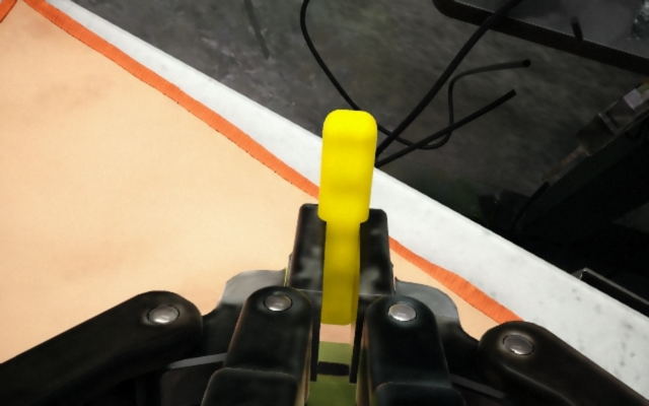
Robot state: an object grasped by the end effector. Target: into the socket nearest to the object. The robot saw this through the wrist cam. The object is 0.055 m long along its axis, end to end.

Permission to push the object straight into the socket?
No. Tilt the object's back end 30° away from the viewer, pivoting on its leading end. Then guide it straight in.
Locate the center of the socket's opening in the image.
(329, 368)
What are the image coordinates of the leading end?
(334, 318)
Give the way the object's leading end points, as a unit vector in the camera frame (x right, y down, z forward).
[-0.06, 0.86, 0.51]
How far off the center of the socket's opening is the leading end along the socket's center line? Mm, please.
12.8 mm
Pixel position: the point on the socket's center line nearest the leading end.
(333, 318)
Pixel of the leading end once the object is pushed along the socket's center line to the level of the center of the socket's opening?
(329, 368)
